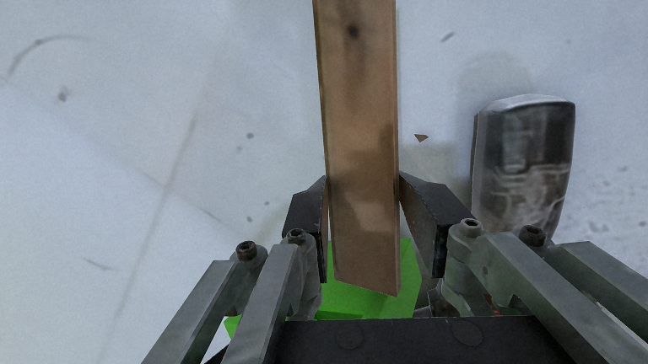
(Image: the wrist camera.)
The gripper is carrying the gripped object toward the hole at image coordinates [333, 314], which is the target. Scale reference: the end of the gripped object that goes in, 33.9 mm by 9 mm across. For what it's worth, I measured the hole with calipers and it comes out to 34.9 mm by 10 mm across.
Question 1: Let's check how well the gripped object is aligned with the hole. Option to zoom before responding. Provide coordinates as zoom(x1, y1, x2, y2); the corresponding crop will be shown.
zoom(150, 24, 490, 364)
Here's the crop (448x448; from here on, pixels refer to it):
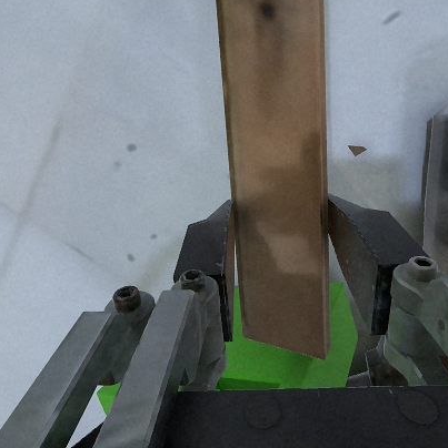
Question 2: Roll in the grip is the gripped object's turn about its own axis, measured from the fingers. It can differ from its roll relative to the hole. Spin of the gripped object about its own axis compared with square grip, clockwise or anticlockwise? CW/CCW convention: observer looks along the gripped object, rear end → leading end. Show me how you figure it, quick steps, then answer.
Across its leading end, its midline runs from (247, 334) to (328, 354)
Square in the fingers, that would run from (242, 345) to (328, 342)
So it's rolled about 26° clockwise
=> Clockwise
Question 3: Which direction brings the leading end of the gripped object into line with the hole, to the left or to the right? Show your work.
Leading end at (285, 344), hole at (241, 383)
Gap along the axis ≈ 15.2 mm
Pushed straight in, it lands at (295, 376)
Its miss has a component of 53.6 px to the right
Scale that way ≈ 2.42 px/mm
Offset = 53.6 / 2.42 = 22.1 mm
=> Left
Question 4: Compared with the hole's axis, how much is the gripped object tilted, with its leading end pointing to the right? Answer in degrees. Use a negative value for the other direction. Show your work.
Leading end at (285, 344)
50 mm back along its center line: (279, 222)
If it were straight, that would be at (248, 227)
The difference has a component of 30.2 px to the right
At about 2.69 px/mm, that's 30.2 / 2.69 = 11.2 mm
Its rear end leans asin(11.2 / 50) = 13° that way, so its leading end points to the left
=> -13
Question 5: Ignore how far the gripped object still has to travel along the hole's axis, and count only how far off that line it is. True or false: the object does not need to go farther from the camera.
False
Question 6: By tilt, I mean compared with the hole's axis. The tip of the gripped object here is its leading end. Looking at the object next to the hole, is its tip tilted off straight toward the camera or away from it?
Its tip is tilted off away from the camera.
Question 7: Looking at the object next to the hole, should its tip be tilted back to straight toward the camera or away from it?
Its tip should be tilted back toward the camera.
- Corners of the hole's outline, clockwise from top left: (214, 371), (283, 378), (274, 397), (202, 387)
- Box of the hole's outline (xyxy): [202, 371, 283, 397]
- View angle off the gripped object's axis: 56°
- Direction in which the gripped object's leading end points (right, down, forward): [0.08, 0.97, 0.21]
